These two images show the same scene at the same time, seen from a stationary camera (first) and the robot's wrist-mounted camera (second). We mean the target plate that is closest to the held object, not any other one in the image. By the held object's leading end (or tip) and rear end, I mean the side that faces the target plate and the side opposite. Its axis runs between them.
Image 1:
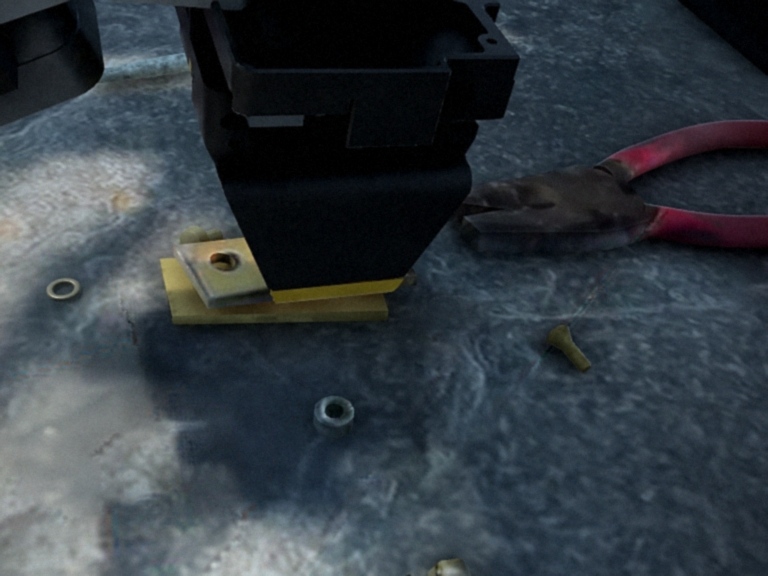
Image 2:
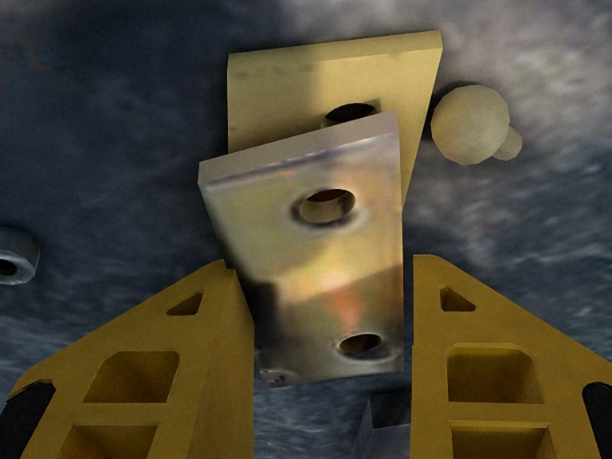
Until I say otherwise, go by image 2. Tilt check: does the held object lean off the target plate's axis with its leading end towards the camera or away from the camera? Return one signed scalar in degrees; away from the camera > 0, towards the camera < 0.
-1
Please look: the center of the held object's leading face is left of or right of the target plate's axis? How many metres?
0.000 m
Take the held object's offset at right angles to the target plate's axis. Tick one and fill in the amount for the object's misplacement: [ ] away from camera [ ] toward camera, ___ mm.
Away from camera, 7 mm
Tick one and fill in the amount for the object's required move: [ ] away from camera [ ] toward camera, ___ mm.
Toward camera, 7 mm
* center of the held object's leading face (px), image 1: (295, 269)
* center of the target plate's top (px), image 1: (272, 283)
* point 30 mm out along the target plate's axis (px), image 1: (272, 203)
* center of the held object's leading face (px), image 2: (316, 272)
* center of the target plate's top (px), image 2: (312, 223)
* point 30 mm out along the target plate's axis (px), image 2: (315, 399)
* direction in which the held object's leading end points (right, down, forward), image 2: [-0.01, -0.80, 0.60]
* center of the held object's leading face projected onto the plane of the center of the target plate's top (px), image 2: (316, 250)
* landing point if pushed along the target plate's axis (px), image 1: (295, 280)
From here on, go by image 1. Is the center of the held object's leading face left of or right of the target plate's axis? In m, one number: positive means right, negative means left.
0.007
